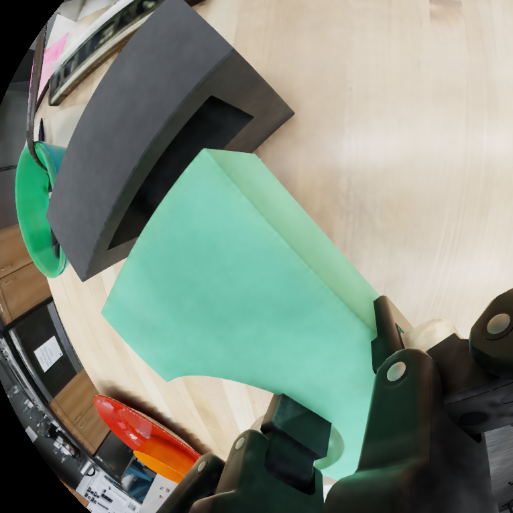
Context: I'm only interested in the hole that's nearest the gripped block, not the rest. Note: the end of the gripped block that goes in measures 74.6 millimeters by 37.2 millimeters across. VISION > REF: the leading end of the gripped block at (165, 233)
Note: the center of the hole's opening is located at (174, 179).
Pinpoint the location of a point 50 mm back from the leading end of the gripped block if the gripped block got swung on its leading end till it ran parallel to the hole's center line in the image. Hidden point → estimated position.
(264, 339)
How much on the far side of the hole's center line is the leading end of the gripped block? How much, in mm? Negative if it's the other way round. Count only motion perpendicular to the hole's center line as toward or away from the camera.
-18.7
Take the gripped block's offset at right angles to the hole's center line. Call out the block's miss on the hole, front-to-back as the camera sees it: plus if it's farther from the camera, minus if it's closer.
-18.7 mm
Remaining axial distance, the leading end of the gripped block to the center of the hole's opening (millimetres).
20.6 mm
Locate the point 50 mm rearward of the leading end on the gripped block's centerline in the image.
(265, 338)
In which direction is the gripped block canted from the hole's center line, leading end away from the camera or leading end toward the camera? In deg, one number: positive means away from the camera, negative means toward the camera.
-1
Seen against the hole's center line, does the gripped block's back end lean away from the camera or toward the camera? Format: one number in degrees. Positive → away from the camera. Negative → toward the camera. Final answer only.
1
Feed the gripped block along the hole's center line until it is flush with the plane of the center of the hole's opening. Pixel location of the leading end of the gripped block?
(133, 189)
